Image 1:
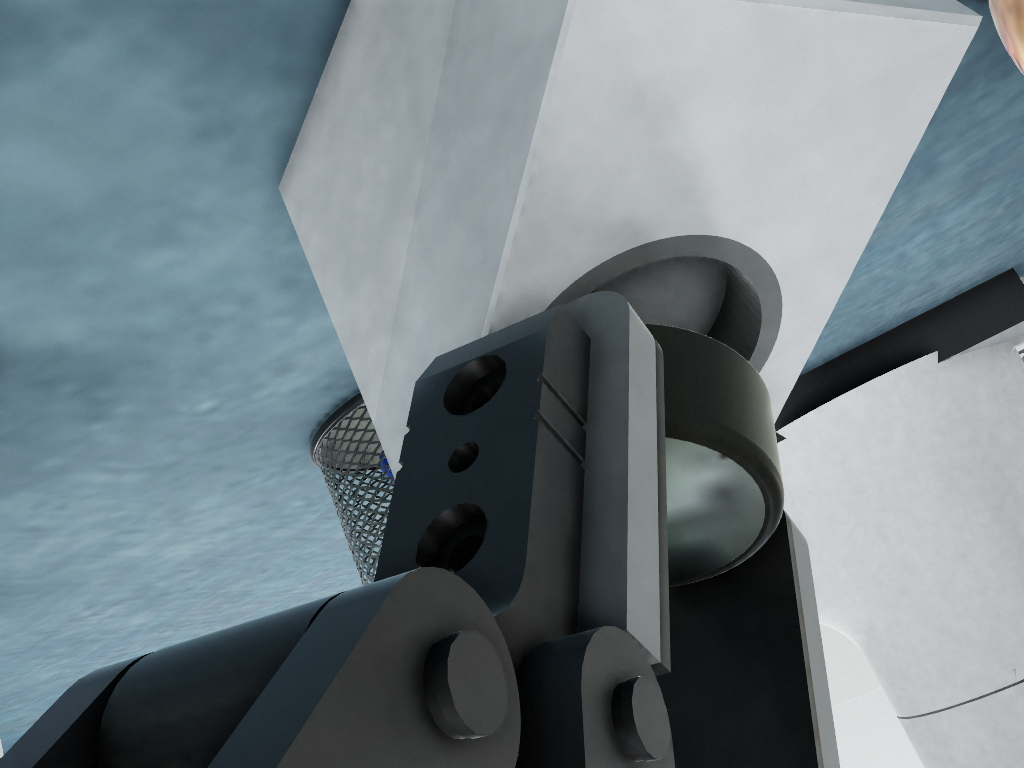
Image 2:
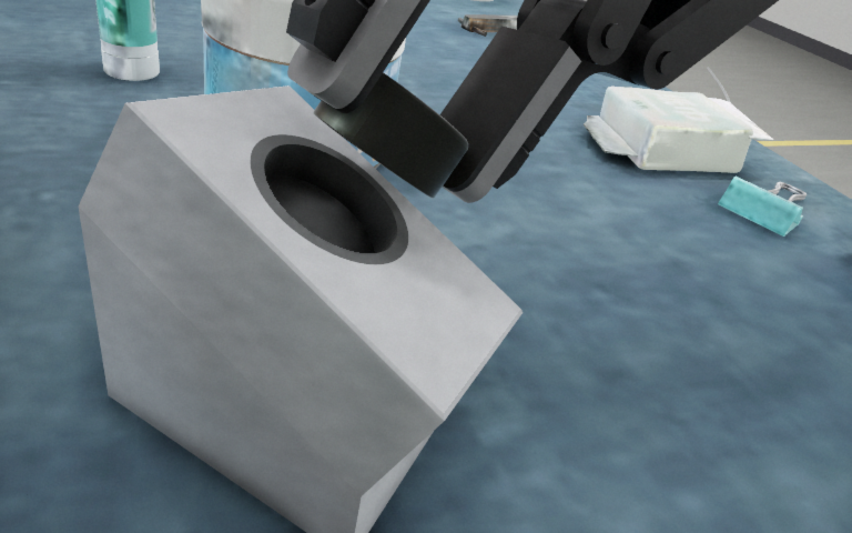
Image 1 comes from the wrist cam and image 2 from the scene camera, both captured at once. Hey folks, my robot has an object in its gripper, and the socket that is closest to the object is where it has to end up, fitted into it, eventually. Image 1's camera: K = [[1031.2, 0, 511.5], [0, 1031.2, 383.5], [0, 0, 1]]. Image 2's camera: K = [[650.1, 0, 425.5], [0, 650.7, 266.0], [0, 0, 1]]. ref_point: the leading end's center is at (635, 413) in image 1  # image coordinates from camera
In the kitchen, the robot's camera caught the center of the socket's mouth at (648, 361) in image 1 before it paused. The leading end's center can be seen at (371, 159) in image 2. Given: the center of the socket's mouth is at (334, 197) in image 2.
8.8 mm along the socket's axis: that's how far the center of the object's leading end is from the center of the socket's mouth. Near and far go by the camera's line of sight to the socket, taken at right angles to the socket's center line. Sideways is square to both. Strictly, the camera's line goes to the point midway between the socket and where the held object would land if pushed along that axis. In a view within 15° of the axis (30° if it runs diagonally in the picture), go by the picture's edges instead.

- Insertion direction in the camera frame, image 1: [-0.35, -0.65, 0.68]
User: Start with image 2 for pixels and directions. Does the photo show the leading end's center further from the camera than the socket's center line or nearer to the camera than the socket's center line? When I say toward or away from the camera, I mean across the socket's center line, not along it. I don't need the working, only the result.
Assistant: Further
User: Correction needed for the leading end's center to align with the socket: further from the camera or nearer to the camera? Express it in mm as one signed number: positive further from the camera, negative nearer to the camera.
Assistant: -6.1
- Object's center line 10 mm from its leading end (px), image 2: (400, 119)
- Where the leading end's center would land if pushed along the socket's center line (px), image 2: (349, 190)
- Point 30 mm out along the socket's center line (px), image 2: (419, 79)
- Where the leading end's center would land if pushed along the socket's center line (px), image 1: (603, 364)
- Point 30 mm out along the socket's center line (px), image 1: (778, 547)
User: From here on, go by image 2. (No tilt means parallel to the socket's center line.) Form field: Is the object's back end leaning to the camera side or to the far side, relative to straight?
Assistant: The back end leans 24.2° to the far side.
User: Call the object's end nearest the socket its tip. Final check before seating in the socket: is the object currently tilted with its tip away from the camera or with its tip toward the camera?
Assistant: It is tilted with its tip 24.2° toward the camera.
